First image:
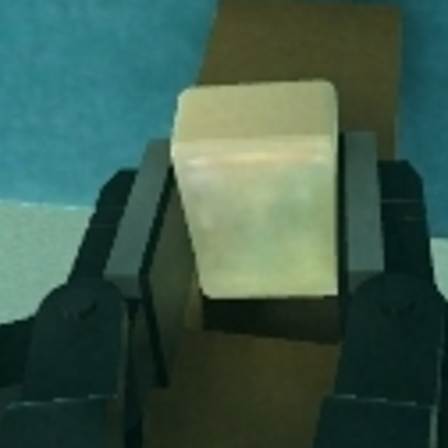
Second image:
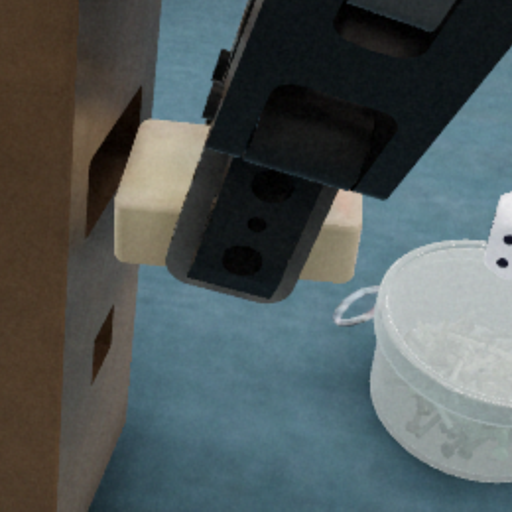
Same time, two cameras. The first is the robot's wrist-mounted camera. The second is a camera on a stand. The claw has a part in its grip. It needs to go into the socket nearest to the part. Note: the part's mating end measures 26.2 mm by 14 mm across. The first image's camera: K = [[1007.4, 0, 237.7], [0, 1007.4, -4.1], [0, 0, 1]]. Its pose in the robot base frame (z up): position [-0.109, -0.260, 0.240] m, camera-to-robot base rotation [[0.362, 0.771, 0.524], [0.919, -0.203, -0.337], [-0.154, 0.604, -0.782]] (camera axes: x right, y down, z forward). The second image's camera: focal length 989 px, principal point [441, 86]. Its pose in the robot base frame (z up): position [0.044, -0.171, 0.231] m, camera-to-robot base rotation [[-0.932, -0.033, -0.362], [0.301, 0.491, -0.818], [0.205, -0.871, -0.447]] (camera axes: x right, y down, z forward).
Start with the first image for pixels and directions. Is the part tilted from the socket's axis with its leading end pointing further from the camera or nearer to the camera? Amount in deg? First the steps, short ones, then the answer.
Leading end at [274, 269]
30 mm back along its center line: [257, 163]
If it were straight, that would be at [273, 157]
The difference has a component of 5.4 px nearer to the camera
At about 4.38 px/mm, that's 5.4 / 4.38 = 1.2 mm
Its back end leans asin(1.2 / 30) = 2° that way, so its leading end points further from the camera
=> 2 degrees further
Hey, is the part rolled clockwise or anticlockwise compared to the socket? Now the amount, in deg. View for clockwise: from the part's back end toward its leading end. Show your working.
Across its leading end, its midline runs from [207, 269] to [342, 268]
Matched to the socket, that would run from [208, 265] to [341, 273]
So it's rolled about 4° anticlockwise
=> 4 degrees anticlockwise
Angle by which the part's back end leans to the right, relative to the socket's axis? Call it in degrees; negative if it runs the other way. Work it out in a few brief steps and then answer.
Leading end at [274, 269]
30 mm back along its center line: [257, 163]
If it were straight, that would be at [273, 157]
The difference has a component of 16.1 px to the left
At about 5.94 px/mm, that's 16.1 / 5.94 = 2.7 mm
Its back end leans asin(2.7 / 30) = 5° that way, so its leading end points to the right
=> -5
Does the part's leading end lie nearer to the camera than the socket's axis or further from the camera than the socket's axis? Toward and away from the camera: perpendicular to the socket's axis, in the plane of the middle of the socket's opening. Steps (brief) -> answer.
The first image: leading end at [274, 269], socket at [265, 297]
The second image: leading end at [125, 185], socket at [115, 158]
Let g be the gap along the axis, d the offset away from the first image's camera, and s the offset to the right in the first image
s ≈ 1.6 mm
In the first image it looks 5.1 mm out along the axis: 0.59 g + 0.81 d - 0.01 s = 5.1
In the second image it looks 2.8 mm out along the axis: 0.97 g + 0.16 d - 0.17 s = 2.8
Solving: g = 2.4 mm, d = 4.6 mm
=> further
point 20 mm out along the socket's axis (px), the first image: [265, 227]
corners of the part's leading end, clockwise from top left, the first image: [210, 239], [341, 237], [342, 301], [203, 301]
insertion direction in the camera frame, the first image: [0.02, 0.79, 0.61]
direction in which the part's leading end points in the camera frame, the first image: [0.12, 0.76, 0.63]
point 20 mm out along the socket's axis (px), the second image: [224, 179]
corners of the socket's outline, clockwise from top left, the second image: [142, 82], [137, 155], [84, 241], [89, 161]
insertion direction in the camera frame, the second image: [-0.98, -0.20, -0.06]
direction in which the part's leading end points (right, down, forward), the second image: [-0.99, -0.11, -0.11]
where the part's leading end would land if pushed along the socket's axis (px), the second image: [112, 182]
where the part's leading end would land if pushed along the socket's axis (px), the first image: [274, 277]
